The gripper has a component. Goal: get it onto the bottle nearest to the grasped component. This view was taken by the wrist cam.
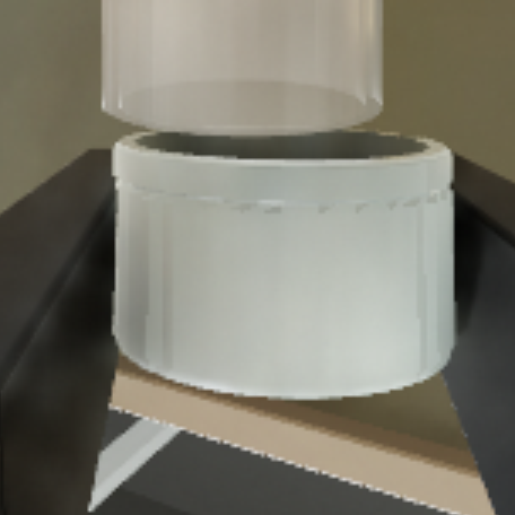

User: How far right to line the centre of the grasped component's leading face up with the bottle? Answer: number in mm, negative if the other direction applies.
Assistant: -3.6

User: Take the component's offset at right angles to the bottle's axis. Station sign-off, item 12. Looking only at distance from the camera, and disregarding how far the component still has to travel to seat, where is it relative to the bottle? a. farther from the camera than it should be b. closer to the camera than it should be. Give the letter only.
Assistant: a

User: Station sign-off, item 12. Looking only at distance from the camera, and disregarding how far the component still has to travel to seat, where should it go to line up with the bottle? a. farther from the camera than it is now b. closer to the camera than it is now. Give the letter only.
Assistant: b

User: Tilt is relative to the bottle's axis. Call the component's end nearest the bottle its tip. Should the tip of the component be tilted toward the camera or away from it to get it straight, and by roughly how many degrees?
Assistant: Toward the camera, 8°

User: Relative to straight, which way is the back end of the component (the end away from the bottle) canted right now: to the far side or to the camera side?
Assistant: Camera side

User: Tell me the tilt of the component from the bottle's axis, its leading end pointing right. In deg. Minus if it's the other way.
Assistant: 0
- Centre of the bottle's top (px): (240, 103)
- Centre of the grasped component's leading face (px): (279, 141)
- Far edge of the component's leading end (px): (276, 125)
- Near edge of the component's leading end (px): (282, 163)
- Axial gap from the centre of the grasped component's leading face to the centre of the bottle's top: 5.3 mm
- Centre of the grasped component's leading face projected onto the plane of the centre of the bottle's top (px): (279, 87)
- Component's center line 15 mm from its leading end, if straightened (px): (278, 291)
